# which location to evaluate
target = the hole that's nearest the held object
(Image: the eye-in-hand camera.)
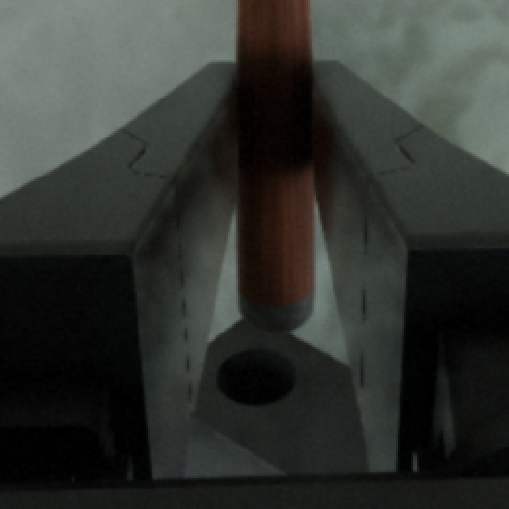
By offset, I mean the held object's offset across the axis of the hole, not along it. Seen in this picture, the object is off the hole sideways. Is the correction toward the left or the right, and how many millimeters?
Toward the left, 3.2 mm

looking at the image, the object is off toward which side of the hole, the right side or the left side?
the right side

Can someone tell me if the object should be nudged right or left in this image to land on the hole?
It should be nudged left.

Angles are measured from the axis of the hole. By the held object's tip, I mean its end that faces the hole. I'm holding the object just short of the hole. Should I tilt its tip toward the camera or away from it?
Away from the camera.

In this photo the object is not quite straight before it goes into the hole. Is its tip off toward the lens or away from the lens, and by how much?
Toward the lens, 3°
